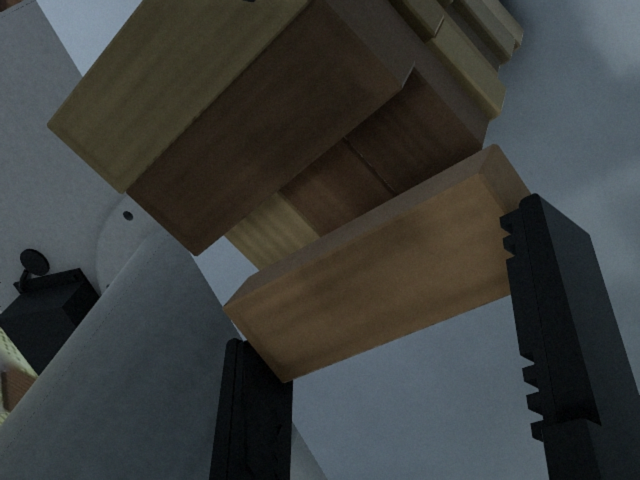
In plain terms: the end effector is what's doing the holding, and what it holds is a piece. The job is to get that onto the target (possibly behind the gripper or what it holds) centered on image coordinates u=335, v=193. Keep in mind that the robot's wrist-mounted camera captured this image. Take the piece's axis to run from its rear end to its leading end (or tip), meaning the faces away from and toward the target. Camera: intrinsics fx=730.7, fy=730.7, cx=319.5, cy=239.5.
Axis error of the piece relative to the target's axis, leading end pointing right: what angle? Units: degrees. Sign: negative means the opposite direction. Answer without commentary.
6.5
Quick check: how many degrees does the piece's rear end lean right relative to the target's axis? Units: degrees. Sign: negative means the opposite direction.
-6.5
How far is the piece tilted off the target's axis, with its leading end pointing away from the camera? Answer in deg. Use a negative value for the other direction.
0.9
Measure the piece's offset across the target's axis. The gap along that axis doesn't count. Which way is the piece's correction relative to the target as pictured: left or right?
Left
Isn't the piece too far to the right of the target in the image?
Yes
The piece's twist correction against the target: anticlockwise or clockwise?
The twist correction is anticlockwise.
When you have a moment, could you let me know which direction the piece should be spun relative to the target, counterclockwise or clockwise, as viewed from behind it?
Counterclockwise
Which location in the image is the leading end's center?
(387, 260)
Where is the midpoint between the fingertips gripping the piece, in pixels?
(383, 298)
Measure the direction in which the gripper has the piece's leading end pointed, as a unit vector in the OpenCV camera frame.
[0.39, -0.50, 0.77]
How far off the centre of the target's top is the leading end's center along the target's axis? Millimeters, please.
16 mm
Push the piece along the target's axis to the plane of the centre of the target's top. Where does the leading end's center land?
(403, 217)
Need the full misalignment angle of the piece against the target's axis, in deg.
6.5 degrees
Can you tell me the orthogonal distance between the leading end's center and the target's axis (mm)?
16 mm
